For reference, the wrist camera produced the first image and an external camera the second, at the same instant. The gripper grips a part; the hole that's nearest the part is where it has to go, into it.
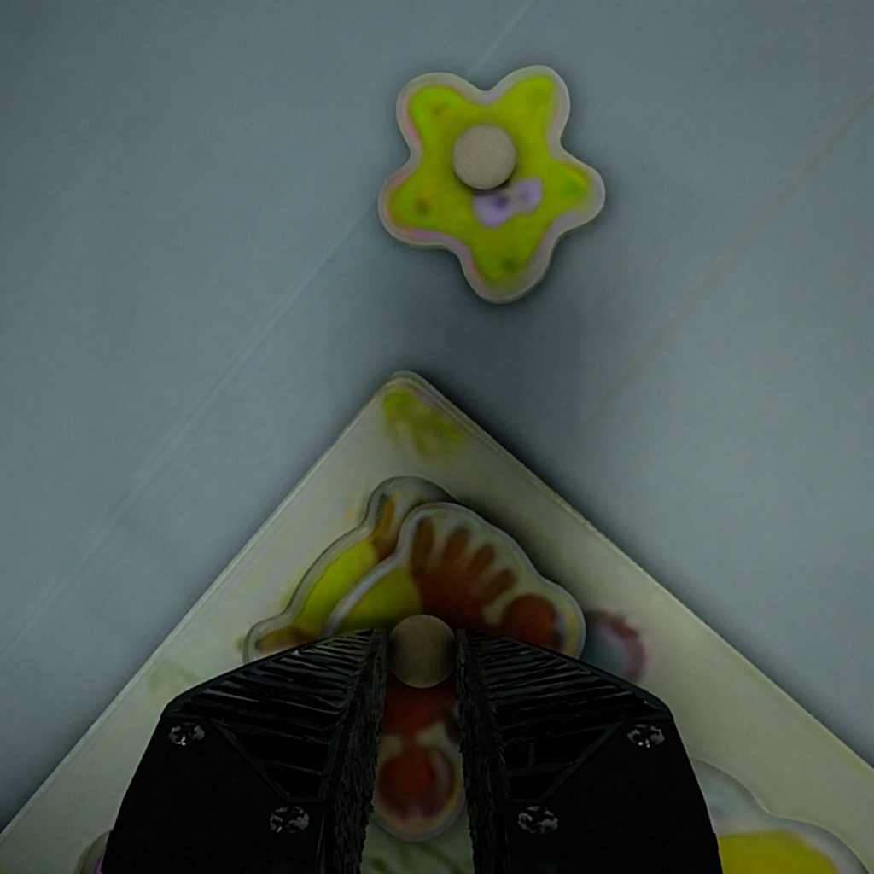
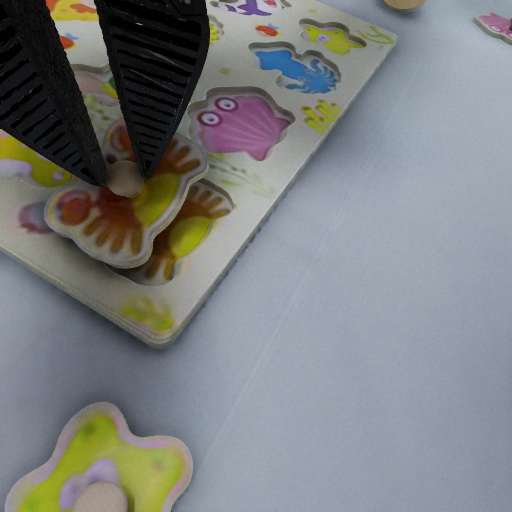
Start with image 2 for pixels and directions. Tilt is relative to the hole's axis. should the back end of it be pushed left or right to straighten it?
right
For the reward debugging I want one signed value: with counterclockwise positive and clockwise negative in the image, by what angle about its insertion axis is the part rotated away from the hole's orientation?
4°
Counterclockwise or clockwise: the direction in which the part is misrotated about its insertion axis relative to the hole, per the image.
counterclockwise
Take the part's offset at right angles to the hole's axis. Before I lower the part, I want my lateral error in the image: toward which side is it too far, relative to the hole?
The left.
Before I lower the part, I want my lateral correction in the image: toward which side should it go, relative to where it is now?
The right.
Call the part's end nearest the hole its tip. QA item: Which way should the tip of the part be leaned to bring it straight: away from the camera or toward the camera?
The tip should be leaned 13° toward the camera.
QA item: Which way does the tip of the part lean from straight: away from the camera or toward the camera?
The tip leans 13° away from the camera.
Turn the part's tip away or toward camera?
toward
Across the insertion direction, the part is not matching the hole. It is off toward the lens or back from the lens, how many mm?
Back from the lens, 5 mm.
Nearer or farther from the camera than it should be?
farther
